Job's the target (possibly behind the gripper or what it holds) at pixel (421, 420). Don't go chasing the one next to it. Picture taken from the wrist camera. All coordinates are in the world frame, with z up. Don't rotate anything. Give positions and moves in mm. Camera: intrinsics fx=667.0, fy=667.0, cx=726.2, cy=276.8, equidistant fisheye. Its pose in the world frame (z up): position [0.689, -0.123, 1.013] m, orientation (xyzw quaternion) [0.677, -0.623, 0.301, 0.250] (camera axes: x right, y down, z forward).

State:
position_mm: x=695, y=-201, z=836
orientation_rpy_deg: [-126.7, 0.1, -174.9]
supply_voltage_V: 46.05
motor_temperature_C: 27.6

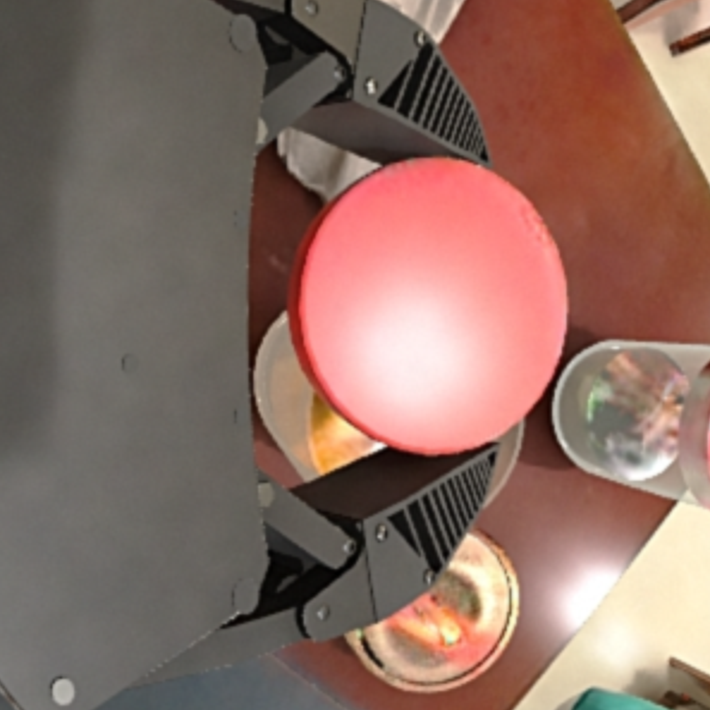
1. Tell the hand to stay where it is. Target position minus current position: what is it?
x=0, y=0, z=0
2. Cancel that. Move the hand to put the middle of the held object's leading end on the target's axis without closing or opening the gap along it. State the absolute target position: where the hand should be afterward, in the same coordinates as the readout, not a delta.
x=665, y=-204, z=836
